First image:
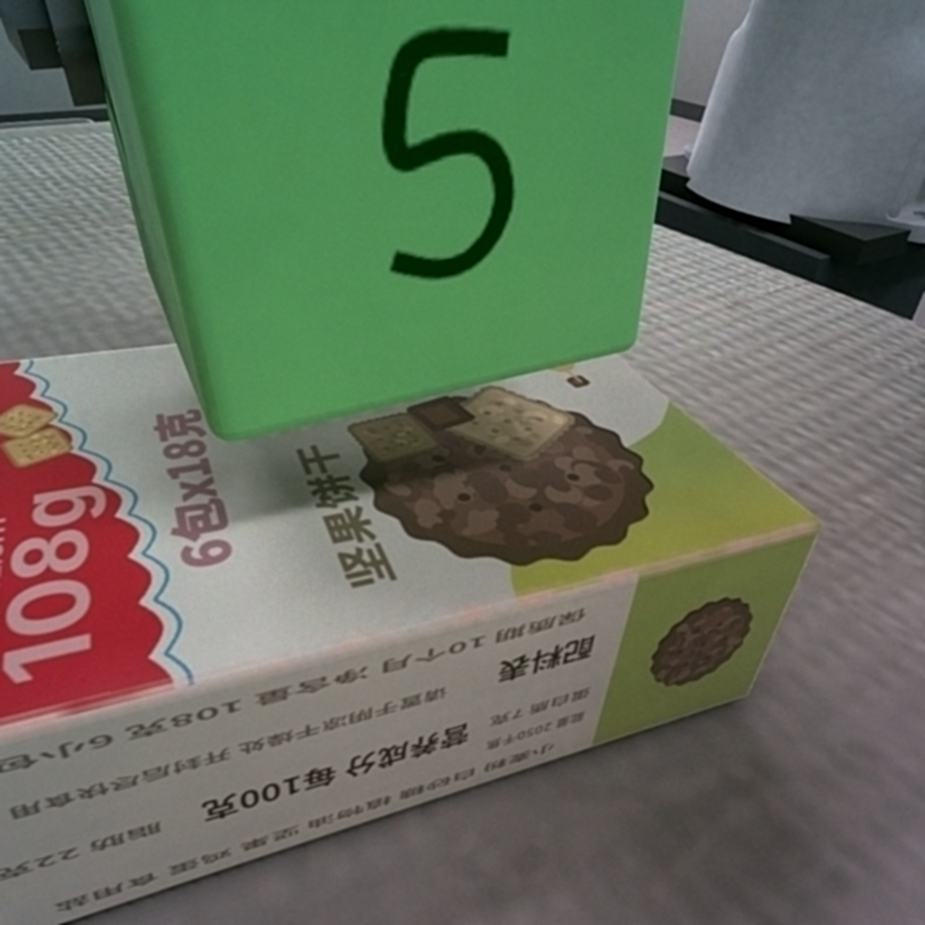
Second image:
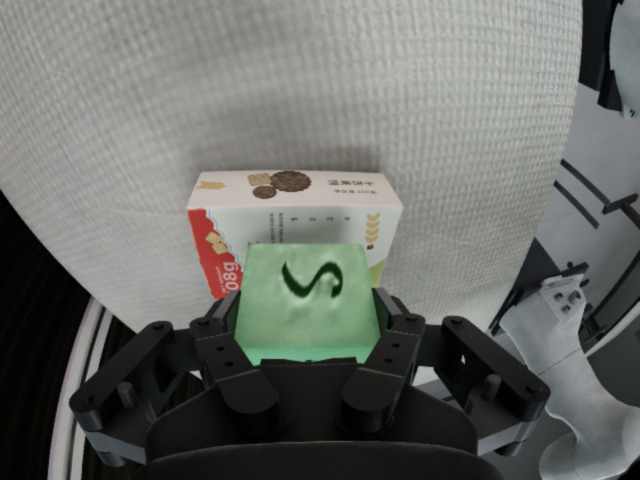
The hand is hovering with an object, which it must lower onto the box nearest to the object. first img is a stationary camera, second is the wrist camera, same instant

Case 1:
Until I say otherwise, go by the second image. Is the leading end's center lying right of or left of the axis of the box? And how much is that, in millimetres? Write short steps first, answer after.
Leading end at (306, 278), box at (296, 259)
Gap along the axis ≈ 23.6 mm
Pushed straight on, it lands at (303, 254)
Its miss has a component of 8.0 px right
Scale that way ≈ 1.33 px/mm
Offset = 8.0 / 1.33 = 6.0 mm
Answer: 6.0 mm right

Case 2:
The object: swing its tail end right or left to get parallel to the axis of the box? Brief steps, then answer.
Leading end at (306, 278)
50 mm back along its center line: (308, 343)
If it were straight, that would be at (315, 343)
The difference has a component of 6.9 px left
At about 1.72 px/mm, that's 6.9 / 1.72 = 4.0 mm
Its tail end leans asin(4.0 / 50) = 5° that way, so its leading end points right
Answer: right

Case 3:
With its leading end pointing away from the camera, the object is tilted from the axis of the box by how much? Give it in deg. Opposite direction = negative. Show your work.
Leading end at (306, 278)
50 mm back along its center line: (308, 343)
If it were straight, that would be at (315, 343)
The difference has a component of 0.5 px towards the camera
At about 0.74 px/mm, that's 0.5 / 0.74 = 0.7 mm
Its tail end leans asin(0.7 / 50) = 1° that way, so its leading end points away from the camera
Answer: 1

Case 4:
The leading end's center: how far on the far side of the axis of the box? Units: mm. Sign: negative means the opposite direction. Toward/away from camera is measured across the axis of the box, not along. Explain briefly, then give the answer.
The second image: leading end at (306, 278), box at (296, 259)
The first image: leading end at (373, 311), box at (353, 437)
Let g be the gap along the axis, d the offset away from the second image's camera, and s the offset to the right in the second image
s ≈ 6.0 mm
In the second image it looks 13.6 mm out along the axis: 0.73 g + 0.68 d - 0.01 s = 13.6
In the first image it looks 23.6 mm out along the axis: 0.84 g - 0.51 d + 0.2 s = 23.6
Solving: g = 23.5 mm, d = -5.2 mm
Answer: -5.2

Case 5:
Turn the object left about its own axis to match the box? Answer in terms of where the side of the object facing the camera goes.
no

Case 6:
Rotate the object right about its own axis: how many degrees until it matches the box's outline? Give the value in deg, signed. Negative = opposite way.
2

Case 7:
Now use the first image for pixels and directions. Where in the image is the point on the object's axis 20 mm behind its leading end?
(364, 204)

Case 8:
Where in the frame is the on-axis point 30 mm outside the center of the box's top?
(353, 293)

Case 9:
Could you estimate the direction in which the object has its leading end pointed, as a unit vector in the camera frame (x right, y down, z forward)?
[0.00, 0.81, 0.59]

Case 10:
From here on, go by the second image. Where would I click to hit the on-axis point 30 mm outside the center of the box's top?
(299, 291)

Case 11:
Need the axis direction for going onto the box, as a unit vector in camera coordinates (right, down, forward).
[-0.12, -0.68, 0.72]

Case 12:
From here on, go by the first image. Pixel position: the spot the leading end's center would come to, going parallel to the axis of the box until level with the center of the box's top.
(371, 418)

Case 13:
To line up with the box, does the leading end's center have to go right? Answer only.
no

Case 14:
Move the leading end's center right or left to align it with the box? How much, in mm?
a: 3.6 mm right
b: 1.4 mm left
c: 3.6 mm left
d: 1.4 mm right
c

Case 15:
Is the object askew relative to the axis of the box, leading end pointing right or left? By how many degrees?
5° right

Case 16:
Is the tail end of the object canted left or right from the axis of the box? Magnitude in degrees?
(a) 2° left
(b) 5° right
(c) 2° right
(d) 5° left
d
